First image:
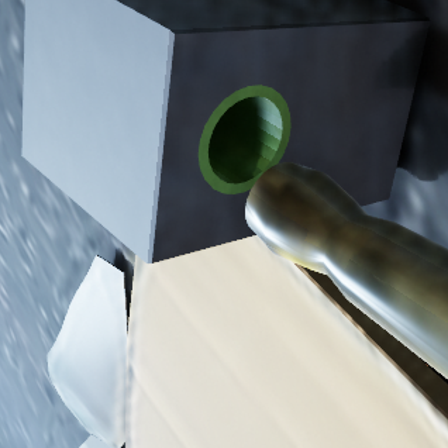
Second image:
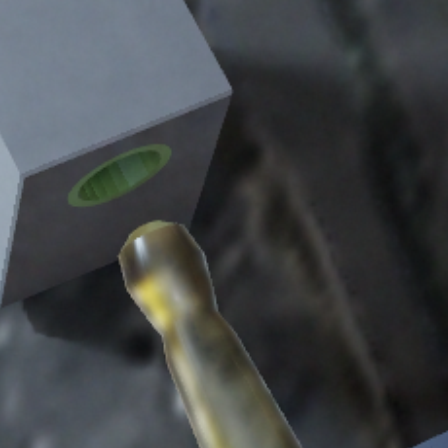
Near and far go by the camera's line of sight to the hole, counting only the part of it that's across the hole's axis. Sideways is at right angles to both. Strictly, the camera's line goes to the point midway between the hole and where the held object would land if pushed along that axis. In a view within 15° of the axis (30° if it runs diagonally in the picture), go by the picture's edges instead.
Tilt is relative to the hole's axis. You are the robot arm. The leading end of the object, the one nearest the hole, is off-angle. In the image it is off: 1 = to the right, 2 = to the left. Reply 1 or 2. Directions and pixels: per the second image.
1
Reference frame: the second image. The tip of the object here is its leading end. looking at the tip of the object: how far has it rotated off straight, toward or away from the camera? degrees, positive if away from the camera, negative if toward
-3°
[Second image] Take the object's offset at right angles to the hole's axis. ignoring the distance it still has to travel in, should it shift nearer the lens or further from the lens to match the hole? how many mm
further from the lens, 5.0 mm
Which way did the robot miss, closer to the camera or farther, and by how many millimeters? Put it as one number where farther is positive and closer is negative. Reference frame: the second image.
-5.0 mm
